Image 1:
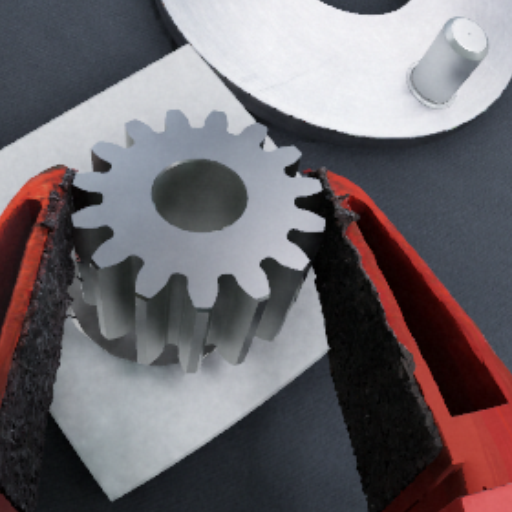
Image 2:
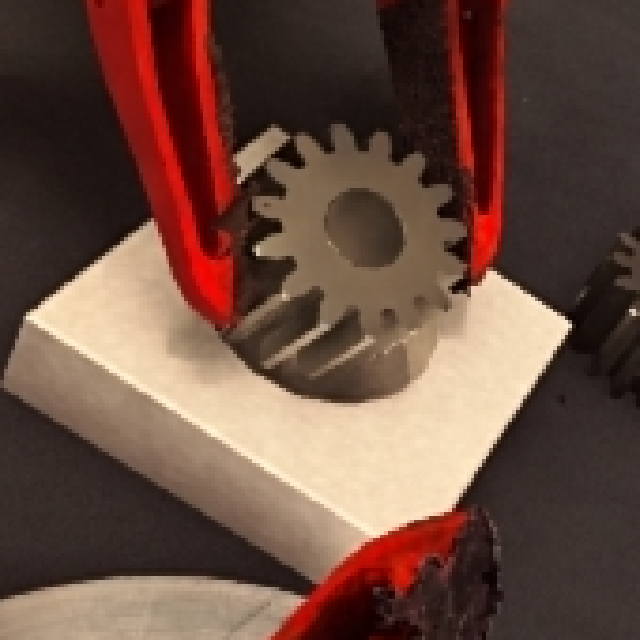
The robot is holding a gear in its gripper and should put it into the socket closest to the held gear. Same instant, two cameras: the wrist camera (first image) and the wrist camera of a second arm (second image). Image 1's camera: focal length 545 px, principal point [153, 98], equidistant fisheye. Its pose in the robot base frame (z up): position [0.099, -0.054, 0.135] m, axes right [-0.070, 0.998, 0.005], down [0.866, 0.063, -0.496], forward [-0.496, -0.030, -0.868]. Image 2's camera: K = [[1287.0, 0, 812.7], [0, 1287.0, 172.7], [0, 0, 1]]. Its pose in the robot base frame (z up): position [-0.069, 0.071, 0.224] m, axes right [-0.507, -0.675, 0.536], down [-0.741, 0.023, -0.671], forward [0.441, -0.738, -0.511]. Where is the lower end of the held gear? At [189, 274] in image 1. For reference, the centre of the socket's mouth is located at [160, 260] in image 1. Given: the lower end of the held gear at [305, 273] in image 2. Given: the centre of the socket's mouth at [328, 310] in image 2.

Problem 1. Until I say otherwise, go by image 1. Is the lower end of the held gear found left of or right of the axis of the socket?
Right
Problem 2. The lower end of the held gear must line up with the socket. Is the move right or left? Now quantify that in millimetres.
5.6 mm left
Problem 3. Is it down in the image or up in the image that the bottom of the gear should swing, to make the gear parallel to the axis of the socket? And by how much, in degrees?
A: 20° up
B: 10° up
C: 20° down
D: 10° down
A
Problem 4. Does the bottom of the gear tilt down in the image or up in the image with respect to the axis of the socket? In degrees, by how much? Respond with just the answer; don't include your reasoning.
20° down
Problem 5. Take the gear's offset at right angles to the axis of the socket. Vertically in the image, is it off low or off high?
Low
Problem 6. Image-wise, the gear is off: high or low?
Low
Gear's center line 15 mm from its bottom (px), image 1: [195, 230]
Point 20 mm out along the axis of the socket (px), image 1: [162, 235]
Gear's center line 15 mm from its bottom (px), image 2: [340, 247]
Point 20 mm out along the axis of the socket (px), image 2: [364, 247]
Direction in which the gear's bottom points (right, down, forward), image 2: [-0.69, 0.38, 0.62]
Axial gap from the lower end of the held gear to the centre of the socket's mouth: 7.4 mm
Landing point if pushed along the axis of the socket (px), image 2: [293, 297]
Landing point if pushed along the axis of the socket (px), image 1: [187, 281]
